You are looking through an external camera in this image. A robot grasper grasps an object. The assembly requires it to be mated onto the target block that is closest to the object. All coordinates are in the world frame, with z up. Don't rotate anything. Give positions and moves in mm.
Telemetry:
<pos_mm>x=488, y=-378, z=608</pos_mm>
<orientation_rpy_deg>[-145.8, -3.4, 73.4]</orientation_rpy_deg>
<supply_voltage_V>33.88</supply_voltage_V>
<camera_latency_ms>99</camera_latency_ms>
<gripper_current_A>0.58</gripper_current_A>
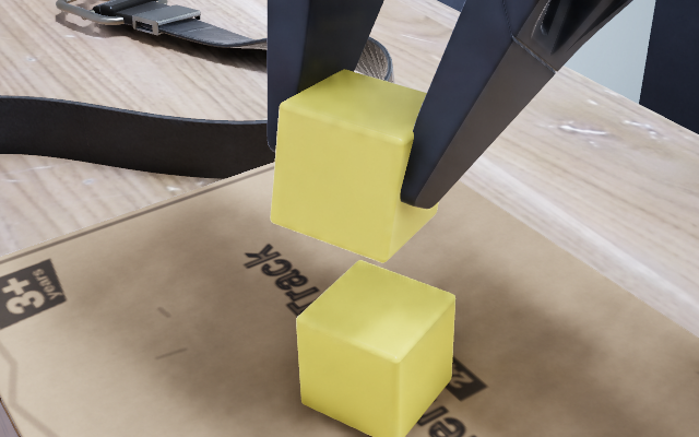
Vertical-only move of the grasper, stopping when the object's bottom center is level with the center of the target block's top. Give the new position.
x=488, y=-378, z=585
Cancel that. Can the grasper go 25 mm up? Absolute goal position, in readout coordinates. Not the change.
x=488, y=-378, z=633
